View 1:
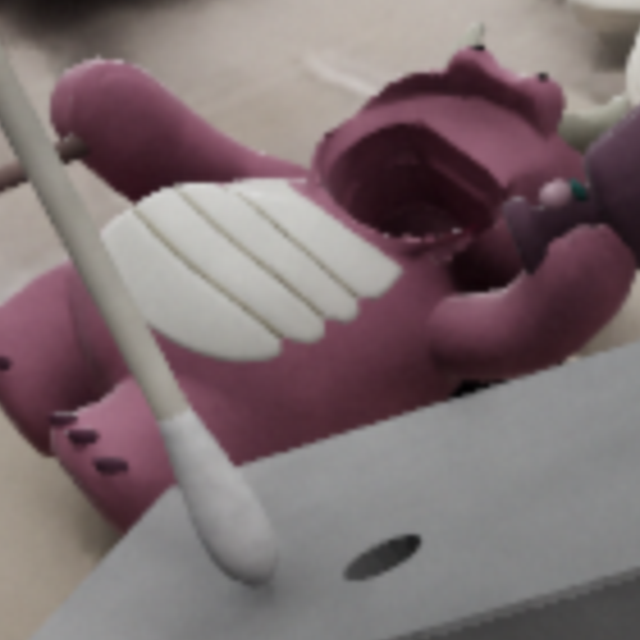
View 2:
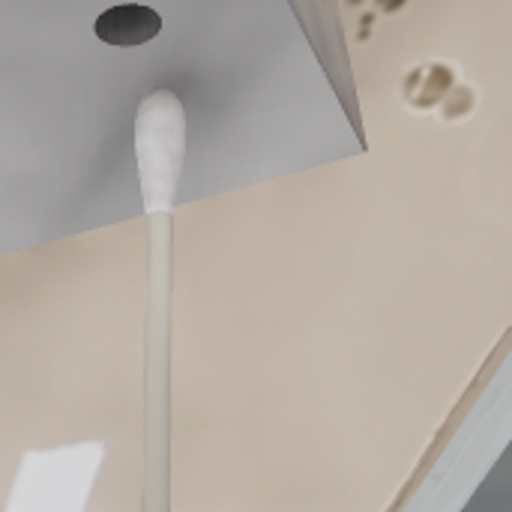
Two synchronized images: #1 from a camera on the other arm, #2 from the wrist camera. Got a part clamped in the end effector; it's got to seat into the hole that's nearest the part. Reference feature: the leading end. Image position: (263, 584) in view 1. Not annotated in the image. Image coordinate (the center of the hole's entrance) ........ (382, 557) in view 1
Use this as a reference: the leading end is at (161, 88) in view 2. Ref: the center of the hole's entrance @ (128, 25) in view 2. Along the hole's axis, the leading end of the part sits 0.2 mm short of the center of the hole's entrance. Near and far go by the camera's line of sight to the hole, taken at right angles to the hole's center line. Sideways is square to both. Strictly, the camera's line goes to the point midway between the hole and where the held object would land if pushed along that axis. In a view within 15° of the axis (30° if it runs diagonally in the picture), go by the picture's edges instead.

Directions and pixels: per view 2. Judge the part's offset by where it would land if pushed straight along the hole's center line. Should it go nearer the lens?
Yes
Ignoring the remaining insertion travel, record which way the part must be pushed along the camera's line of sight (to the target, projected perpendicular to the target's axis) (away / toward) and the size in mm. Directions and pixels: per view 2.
Toward, 10.0 mm
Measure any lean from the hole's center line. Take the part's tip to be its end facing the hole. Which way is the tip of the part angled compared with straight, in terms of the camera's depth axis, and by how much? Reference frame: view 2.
Toward the camera, 3°
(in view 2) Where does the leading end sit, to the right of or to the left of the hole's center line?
right
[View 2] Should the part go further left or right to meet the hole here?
left
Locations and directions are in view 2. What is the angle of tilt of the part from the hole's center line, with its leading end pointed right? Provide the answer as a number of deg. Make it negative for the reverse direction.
6
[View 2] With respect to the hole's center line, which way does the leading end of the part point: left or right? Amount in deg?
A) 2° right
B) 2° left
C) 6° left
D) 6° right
D
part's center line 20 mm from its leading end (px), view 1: (133, 338)
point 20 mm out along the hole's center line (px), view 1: (246, 312)
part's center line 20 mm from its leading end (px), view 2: (159, 275)
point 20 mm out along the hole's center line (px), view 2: (147, 217)
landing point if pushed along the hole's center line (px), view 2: (160, 86)
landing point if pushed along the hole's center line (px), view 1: (265, 587)
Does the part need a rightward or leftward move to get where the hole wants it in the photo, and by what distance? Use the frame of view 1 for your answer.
Rightward, 8.4 mm
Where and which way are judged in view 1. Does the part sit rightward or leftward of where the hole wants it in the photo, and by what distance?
Leftward, 8.4 mm
